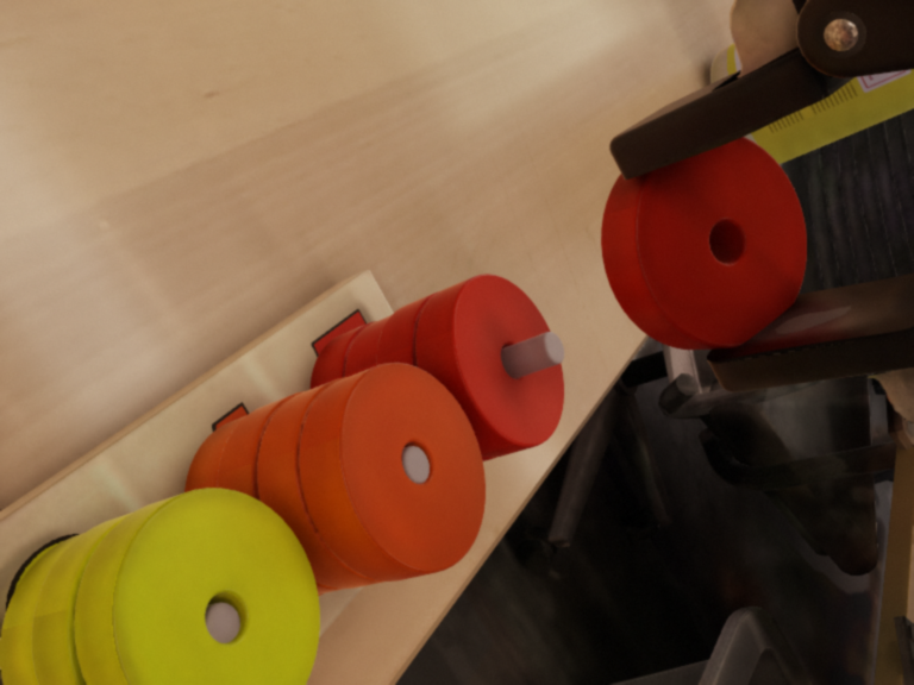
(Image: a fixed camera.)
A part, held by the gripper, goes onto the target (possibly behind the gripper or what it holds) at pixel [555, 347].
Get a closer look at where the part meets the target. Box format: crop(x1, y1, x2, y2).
crop(420, 30, 840, 450)
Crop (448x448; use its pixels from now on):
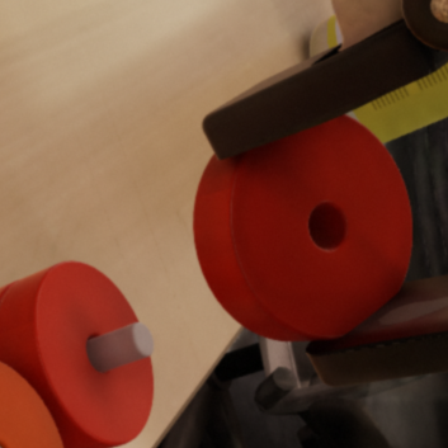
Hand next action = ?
Swing the part's tail end 7° toward the top of the picture and 29° further from the camera, pivoting on its leading end. Move the part 9.2 mm toward the bottom of the picture and 1.8 mm further from the camera. Then push it straight on.
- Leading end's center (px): (284, 230)
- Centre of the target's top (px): (144, 339)
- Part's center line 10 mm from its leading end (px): (325, 222)
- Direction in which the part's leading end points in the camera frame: [-0.43, 0.04, 0.90]
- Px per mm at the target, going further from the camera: 2.8
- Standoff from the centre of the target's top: 33.8 mm
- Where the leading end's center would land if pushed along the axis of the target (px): (122, 294)
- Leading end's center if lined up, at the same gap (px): (308, 280)
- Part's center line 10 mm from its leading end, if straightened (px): (340, 209)
